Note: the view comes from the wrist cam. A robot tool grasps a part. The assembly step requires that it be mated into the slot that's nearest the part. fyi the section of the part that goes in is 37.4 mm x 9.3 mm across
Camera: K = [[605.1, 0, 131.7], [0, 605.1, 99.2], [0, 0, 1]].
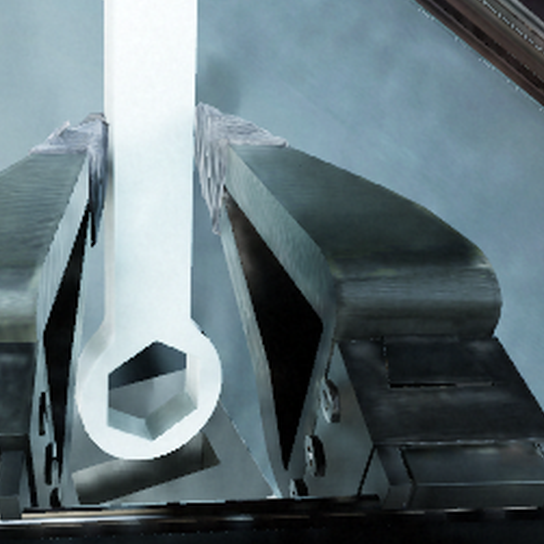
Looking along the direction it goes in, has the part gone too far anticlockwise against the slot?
No
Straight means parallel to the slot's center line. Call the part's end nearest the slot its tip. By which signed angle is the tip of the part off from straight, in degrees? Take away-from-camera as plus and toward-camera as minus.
-11°
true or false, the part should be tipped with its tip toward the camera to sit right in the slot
false
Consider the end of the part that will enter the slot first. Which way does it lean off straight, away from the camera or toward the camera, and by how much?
Toward the camera, 11°
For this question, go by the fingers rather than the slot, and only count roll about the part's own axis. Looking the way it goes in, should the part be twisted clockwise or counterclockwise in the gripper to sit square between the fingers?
It should be twisted clockwise in the gripper.
